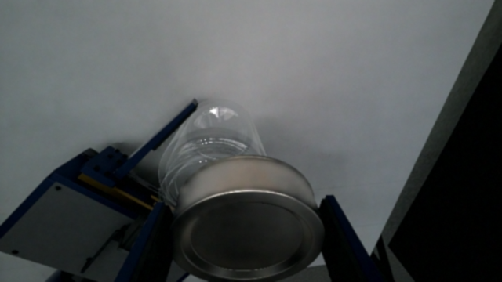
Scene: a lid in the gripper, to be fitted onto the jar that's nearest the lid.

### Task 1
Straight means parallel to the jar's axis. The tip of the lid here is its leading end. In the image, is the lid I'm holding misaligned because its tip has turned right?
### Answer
Yes

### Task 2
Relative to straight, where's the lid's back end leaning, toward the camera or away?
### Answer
It's leaning away from the camera.

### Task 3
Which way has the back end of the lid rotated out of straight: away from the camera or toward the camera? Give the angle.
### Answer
Away from the camera, 2°
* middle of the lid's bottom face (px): [246, 210]
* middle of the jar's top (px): [214, 204]
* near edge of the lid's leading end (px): [249, 153]
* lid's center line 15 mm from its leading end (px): [247, 236]
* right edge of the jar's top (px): [267, 201]
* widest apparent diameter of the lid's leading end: 136 px
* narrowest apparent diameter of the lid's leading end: 95 px
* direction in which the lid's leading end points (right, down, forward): [-0.04, -0.48, 0.88]
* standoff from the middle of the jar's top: 6.4 mm
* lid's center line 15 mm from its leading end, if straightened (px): [249, 235]
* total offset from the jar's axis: 17.8 mm
